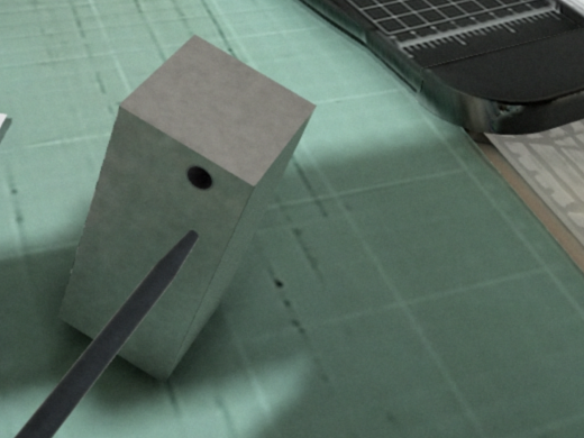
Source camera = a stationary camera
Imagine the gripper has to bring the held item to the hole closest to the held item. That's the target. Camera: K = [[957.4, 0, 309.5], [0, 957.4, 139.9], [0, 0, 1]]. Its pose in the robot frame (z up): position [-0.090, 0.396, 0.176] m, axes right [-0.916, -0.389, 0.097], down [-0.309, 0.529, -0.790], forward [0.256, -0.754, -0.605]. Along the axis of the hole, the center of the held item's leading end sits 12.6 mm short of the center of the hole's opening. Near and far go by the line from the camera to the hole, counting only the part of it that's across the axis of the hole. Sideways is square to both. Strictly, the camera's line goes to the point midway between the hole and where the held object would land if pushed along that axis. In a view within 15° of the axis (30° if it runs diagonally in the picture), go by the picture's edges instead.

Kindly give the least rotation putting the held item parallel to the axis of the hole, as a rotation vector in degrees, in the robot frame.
[0, 0, 0]

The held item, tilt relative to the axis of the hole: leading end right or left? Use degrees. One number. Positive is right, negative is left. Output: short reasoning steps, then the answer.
Leading end at [193, 235]
30 mm back along its center line: [112, 337]
If it were straight, that would be at [112, 336]
The difference has a component of 0.8 px right
At about 5.62 px/mm, that's 0.8 / 5.62 = 0.1 mm
Its tail end leans asin(0.1 / 30) = 0° that way
Answer: 0

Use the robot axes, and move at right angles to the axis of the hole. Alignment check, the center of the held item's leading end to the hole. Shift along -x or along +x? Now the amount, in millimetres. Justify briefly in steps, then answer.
Move right ≈ -6.5 mm, along [-0.89, 0.00, -0.46]
Move to the far side ≈ -0.7 mm, along [0.46, 0.00, -0.89]
x: -6.5 × -0.89 + -0.7 × 0.46 = 5.5 mm
Answer: +x, 5.5 mm

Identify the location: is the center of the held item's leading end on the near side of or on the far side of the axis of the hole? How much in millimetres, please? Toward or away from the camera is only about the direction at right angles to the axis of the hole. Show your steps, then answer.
Leading end at [193, 235], hole at [199, 177]
Gap along the axis ≈ 12.6 mm
Pushed straight in, it lands at [222, 199]
Its miss has a component of 2.2 px to the far side
Scale that way ≈ 3.25 px/mm
Offset = 2.2 / 3.25 = 0.7 mm
Answer: far side, 0.7 mm

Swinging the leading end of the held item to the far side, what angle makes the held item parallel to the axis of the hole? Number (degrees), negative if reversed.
0

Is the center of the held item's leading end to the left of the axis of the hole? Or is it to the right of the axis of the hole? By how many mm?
right, 6.5 mm

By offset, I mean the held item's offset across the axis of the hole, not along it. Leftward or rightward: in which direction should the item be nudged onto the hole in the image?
Leftward

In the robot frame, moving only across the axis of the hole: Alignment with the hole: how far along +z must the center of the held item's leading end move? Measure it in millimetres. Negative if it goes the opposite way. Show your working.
Move right ≈ -6.5 mm, along [-0.89, 0.00, -0.46]
Move to the far side ≈ -0.7 mm, along [0.46, 0.00, -0.89]
z: -6.5 × -0.46 + -0.7 × -0.89 = 3.6 mm
Answer: +3.6
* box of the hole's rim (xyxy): [187, 166, 211, 189]
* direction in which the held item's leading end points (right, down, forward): [0.39, -0.53, 0.75]
